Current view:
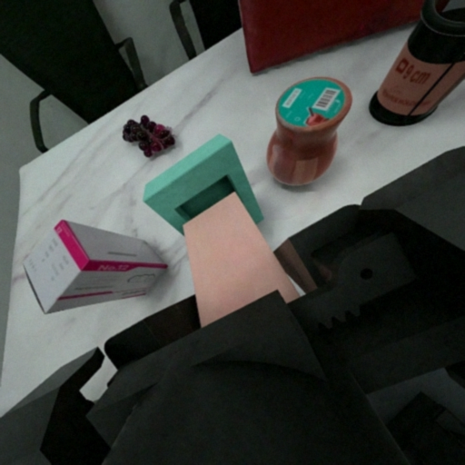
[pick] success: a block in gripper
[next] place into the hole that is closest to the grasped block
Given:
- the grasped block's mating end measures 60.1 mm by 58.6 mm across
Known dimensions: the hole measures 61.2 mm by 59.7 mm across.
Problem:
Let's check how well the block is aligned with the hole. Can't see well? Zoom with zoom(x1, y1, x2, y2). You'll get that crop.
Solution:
zoom(120, 130, 330, 340)
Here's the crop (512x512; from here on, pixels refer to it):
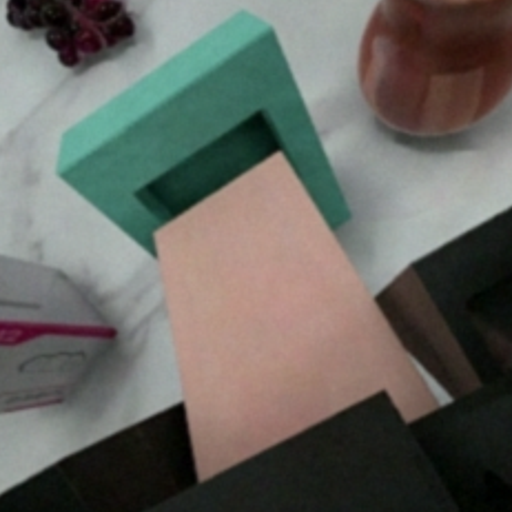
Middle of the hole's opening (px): (236, 202)
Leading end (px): (250, 230)
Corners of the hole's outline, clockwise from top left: (132, 193), (265, 104), (318, 208), (214, 274)
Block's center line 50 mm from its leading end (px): (290, 324)
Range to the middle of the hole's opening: 16.1 cm
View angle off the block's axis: 48°
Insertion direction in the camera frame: [-0.34, -0.63, 0.70]
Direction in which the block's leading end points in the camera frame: [-0.33, -0.72, 0.61]
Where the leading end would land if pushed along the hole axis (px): (245, 220)
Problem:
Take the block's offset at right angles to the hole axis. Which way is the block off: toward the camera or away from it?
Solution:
Away from the camera, 11.7 mm.
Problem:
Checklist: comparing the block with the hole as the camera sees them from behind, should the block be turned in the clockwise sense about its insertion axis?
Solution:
Yes
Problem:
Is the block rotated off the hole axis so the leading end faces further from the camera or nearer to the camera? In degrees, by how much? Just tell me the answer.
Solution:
Nearer, 7°
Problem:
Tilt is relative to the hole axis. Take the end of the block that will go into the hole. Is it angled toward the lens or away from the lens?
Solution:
Toward the lens
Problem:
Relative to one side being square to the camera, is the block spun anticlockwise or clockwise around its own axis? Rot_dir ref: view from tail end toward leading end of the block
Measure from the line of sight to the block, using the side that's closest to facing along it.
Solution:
Anticlockwise
